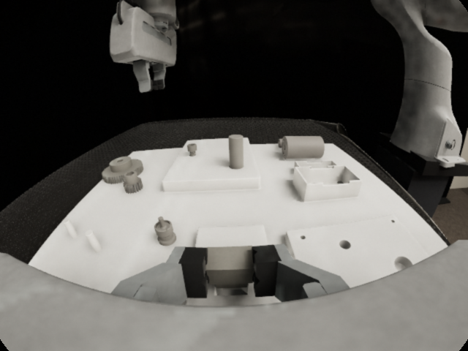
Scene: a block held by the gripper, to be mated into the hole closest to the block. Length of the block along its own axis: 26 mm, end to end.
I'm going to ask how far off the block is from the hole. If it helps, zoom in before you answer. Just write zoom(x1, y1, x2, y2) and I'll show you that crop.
zoom(180, 220, 280, 320)
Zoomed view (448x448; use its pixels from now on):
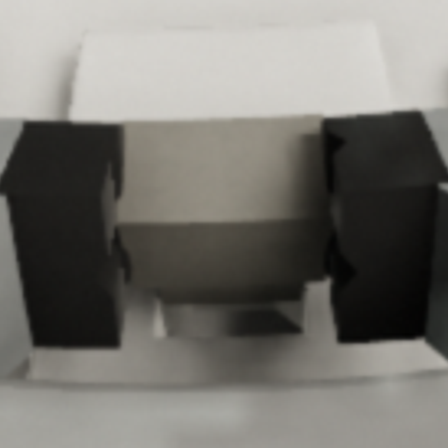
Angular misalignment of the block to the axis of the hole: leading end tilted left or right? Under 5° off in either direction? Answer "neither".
neither
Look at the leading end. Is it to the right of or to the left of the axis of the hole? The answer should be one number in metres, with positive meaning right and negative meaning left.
0.000
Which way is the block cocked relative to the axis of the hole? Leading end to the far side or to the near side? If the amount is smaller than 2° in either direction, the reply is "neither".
far side
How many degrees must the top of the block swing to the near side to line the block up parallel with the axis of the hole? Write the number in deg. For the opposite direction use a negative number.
-8
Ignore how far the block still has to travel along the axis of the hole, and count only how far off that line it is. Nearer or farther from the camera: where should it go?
nearer
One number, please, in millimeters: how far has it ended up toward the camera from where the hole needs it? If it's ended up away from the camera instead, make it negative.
-2 mm
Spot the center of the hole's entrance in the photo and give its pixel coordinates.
(231, 302)
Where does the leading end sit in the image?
(230, 274)
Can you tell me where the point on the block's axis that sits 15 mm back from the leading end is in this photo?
(226, 218)
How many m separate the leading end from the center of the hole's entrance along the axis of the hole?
0.004 m
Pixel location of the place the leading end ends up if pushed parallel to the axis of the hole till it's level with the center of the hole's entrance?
(232, 292)
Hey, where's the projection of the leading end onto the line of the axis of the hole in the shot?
(229, 285)
